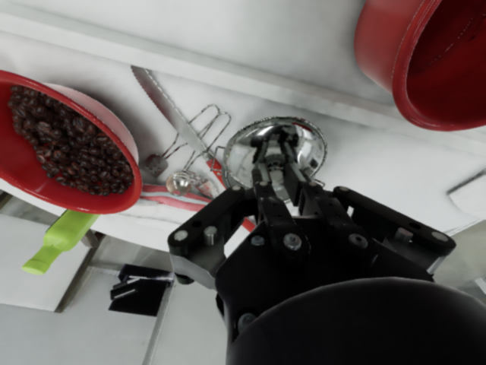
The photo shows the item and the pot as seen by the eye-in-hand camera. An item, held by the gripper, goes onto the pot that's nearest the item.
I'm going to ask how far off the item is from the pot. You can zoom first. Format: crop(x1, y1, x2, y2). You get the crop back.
crop(150, 20, 400, 270)
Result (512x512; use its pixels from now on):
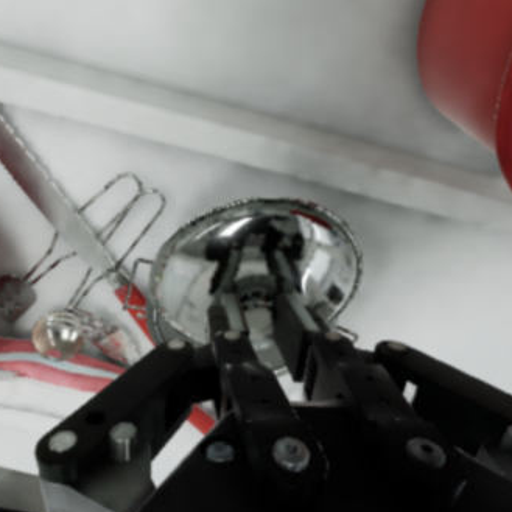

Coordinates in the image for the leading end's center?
(252,287)

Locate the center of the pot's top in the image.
(239,323)

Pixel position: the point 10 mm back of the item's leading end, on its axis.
(255,303)

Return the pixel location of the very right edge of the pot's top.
(339,316)

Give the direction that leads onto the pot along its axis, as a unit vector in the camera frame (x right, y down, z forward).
[0.06, -0.68, 0.73]

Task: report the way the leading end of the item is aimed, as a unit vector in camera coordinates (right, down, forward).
[0.00, -0.79, 0.62]

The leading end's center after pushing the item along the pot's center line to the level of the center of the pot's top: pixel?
(251,276)

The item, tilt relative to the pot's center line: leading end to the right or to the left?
left

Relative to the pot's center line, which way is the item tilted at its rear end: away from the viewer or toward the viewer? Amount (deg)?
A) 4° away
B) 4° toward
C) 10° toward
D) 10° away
D

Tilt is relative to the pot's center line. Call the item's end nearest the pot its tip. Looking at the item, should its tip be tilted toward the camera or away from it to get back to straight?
away

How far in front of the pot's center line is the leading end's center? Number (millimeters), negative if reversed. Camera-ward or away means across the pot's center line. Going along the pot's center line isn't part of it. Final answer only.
29.0

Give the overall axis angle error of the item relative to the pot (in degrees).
10°
